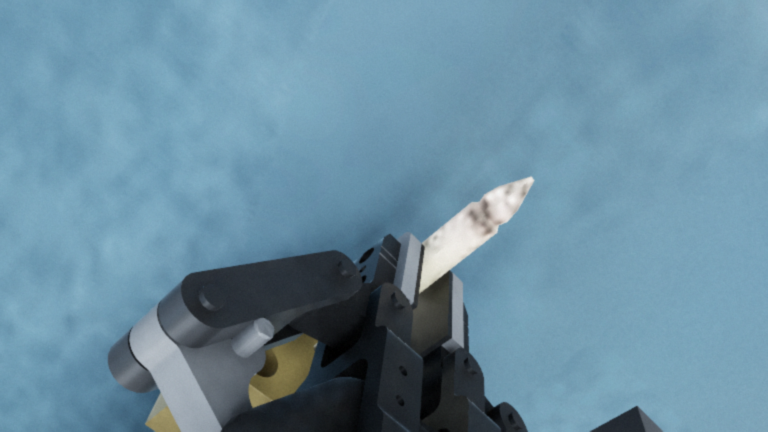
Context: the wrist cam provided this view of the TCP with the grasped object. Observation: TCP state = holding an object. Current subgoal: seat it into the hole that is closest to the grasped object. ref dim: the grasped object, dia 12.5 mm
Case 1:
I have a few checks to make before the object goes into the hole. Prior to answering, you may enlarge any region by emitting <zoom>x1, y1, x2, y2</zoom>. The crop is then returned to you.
<zoom>210, 292, 350, 432</zoom>
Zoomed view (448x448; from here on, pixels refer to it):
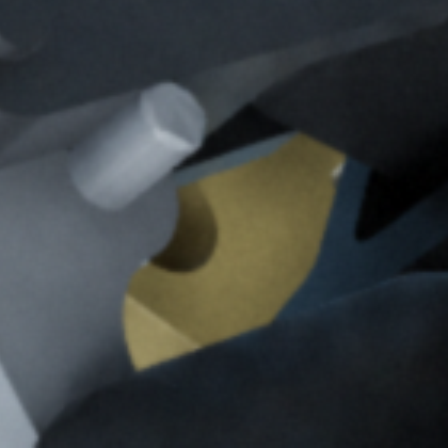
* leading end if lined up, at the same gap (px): [299, 121]

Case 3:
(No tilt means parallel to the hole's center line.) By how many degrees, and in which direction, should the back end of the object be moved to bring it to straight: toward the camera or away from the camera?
11°, toward the camera
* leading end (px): [347, 187]
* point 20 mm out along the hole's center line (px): [268, 144]
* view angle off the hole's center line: 43°
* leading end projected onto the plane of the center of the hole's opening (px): [215, 282]
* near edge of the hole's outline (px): [133, 245]
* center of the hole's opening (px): [169, 219]
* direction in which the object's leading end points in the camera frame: [-0.71, 0.61, 0.34]
